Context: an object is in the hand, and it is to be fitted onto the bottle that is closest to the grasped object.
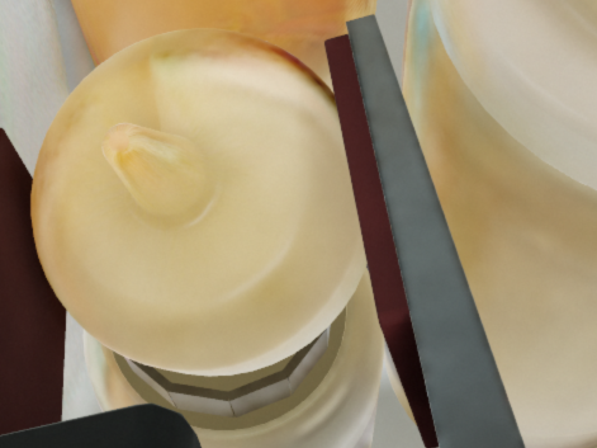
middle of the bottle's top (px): (216, 281)
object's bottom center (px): (216, 209)
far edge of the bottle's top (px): (186, 177)
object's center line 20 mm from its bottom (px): (175, 180)
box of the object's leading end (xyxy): [64, 54, 377, 375]
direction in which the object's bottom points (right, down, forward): [0.26, 0.30, 0.92]
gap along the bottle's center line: 35.0 mm
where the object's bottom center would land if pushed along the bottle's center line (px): (236, 284)
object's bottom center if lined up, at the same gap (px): (192, 205)

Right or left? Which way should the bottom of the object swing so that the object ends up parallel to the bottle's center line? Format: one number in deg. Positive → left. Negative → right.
10.9

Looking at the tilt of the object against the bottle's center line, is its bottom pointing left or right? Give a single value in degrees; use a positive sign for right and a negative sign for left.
10.9

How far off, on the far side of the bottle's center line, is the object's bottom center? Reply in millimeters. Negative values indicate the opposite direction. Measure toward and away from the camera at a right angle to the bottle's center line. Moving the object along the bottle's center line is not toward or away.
-1.4

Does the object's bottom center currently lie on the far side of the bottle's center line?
no

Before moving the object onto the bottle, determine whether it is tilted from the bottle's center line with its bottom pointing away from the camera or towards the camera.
away

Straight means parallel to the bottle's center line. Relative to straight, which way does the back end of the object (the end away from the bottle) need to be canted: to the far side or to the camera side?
Far side
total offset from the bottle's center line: 3.1 mm
